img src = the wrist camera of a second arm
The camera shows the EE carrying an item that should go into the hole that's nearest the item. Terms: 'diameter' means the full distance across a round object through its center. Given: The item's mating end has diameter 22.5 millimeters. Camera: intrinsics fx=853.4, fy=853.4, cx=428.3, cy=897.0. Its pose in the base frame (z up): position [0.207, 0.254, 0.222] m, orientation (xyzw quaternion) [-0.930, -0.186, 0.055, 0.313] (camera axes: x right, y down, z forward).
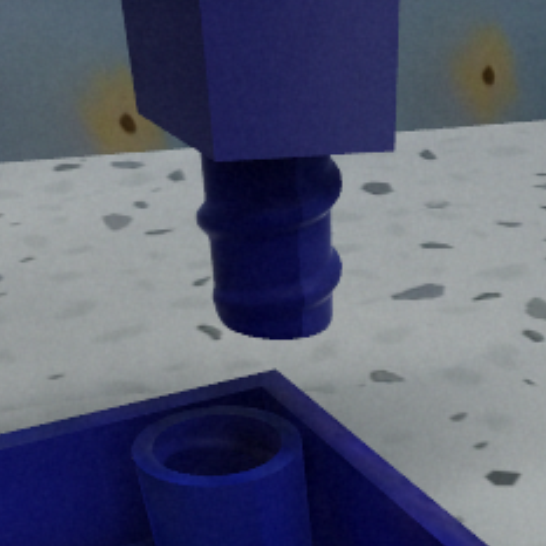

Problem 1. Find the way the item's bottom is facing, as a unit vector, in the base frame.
[-0.04, -0.04, -1.00]

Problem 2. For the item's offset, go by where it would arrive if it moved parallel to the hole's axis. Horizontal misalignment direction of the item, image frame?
right

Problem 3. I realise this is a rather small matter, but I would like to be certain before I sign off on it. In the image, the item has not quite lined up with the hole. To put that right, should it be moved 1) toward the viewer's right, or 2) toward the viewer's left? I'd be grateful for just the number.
2

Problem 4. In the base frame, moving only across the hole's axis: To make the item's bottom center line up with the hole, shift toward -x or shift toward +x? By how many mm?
10.2 mm -x

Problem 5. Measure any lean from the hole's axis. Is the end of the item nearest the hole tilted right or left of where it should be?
left

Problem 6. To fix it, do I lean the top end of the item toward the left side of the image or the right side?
Left side

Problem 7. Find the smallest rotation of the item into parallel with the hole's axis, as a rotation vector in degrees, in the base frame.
[3, -3, 0]

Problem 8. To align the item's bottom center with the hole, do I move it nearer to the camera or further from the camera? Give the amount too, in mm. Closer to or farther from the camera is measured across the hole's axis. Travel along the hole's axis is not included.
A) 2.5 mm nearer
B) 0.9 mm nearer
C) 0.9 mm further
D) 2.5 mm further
A

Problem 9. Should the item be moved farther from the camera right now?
No

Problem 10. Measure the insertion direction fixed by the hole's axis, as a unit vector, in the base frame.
[0.00, 0.00, -1.00]
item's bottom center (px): (275, 318)
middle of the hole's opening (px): (217, 443)
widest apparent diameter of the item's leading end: 116 px
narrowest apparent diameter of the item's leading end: 42 px
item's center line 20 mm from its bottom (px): (266, 176)
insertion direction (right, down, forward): [-0.01, 0.60, 0.80]
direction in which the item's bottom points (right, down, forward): [-0.07, 0.62, 0.78]
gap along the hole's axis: 19.7 mm
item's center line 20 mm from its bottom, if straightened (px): (259, 177)
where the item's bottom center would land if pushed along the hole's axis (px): (287, 432)
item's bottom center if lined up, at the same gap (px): (197, 329)
